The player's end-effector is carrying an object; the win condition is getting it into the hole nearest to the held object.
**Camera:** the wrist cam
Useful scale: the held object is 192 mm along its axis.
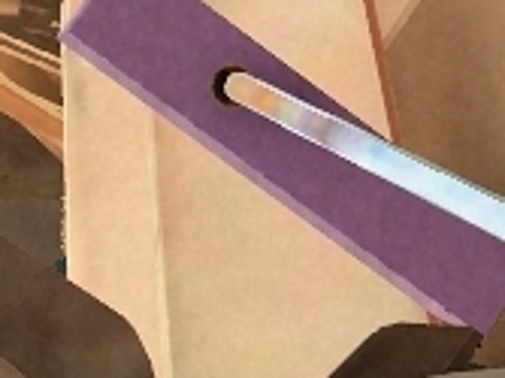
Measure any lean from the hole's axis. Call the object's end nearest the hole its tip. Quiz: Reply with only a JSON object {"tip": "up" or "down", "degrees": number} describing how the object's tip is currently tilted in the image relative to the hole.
{"tip": "up", "degrees": 12}
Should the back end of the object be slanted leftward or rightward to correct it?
It should be slanted leftward.
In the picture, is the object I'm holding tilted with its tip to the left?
Yes
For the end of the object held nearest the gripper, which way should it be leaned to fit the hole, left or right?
left
